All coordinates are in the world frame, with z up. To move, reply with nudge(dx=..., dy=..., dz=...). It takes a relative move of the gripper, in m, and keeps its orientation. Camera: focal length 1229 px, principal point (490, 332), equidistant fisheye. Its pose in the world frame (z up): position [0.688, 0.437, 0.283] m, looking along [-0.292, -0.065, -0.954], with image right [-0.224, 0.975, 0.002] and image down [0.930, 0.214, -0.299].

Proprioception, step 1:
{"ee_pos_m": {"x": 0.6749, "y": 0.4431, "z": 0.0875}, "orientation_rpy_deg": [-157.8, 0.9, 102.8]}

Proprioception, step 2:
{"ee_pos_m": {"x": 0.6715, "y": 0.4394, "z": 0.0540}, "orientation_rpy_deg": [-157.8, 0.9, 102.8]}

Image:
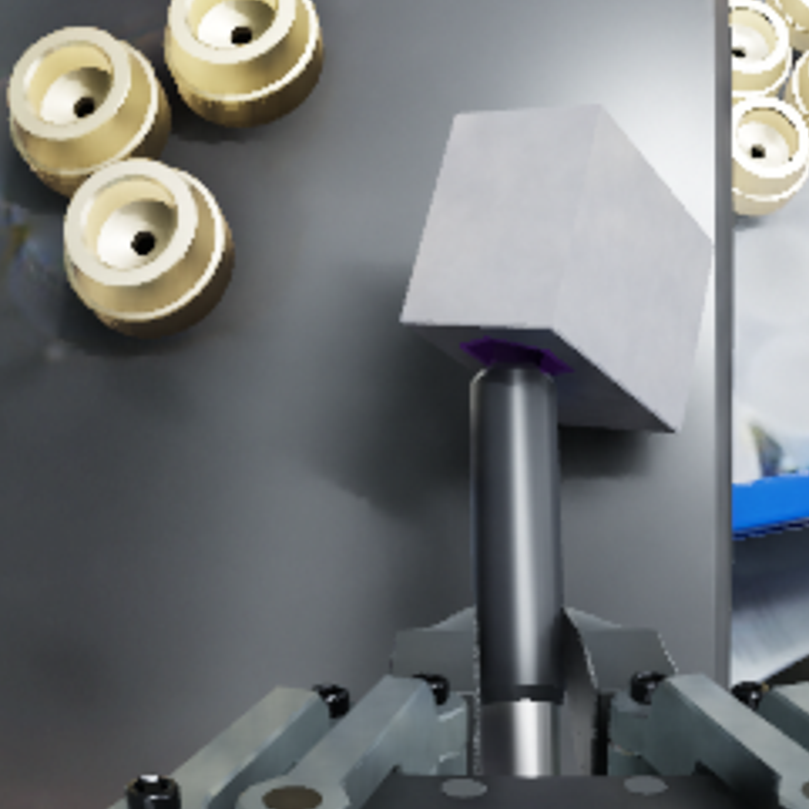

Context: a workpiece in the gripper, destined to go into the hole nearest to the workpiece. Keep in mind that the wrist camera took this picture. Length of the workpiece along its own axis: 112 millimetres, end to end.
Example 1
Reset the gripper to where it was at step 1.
nudge(dx=0.0034, dy=0.0037, dz=0.0335)
